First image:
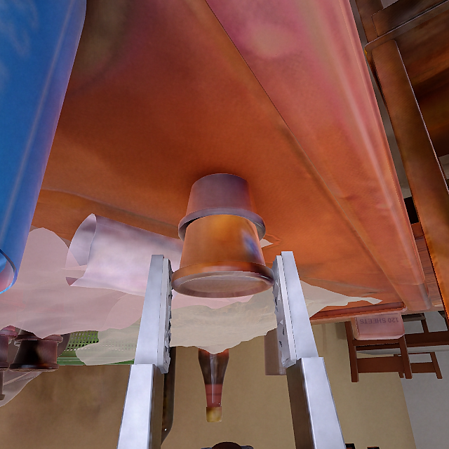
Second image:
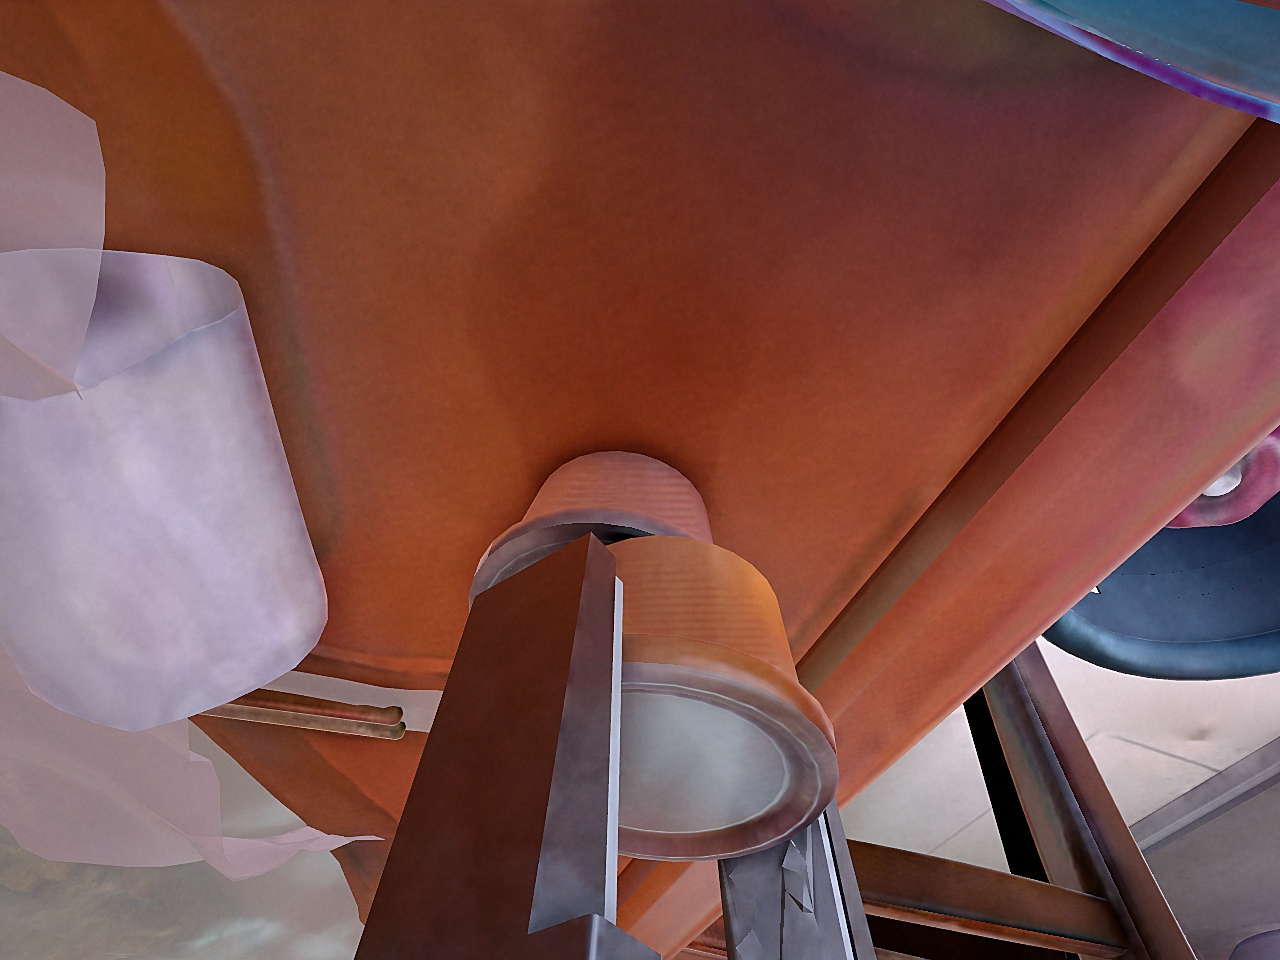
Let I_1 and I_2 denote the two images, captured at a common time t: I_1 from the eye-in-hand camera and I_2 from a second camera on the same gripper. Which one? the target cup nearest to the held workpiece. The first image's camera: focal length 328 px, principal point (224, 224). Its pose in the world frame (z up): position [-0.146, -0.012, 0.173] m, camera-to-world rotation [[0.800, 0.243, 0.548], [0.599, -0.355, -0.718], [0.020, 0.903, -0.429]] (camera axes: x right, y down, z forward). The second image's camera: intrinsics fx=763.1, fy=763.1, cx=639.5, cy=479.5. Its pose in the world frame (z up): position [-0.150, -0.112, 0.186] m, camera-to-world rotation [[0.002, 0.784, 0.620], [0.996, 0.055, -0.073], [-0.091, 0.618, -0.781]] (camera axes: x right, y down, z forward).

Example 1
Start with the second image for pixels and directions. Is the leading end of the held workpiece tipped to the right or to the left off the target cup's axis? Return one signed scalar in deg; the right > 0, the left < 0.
0

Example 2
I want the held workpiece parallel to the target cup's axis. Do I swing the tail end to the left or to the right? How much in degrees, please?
0°

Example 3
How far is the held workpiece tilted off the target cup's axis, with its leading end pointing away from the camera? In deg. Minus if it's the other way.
-1

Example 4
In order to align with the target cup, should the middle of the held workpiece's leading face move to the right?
No

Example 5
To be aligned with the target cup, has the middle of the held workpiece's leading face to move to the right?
No

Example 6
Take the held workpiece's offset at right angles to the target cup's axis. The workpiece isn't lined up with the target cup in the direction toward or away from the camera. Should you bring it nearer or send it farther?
Farther

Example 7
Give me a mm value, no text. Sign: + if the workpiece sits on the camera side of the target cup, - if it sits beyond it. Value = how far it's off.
9
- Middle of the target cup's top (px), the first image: (222, 236)
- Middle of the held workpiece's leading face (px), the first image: (221, 228)
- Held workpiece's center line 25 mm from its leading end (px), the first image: (222, 285)
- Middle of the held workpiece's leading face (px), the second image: (669, 608)
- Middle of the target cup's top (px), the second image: (602, 630)
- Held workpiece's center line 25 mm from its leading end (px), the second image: (655, 775)
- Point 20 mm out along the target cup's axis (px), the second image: (582, 750)
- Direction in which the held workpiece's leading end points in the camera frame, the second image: [0.10, -0.63, 0.77]
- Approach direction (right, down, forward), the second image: [0.09, -0.62, 0.78]
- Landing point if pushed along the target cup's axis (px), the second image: (670, 598)
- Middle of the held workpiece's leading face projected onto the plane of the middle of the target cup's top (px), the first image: (221, 224)
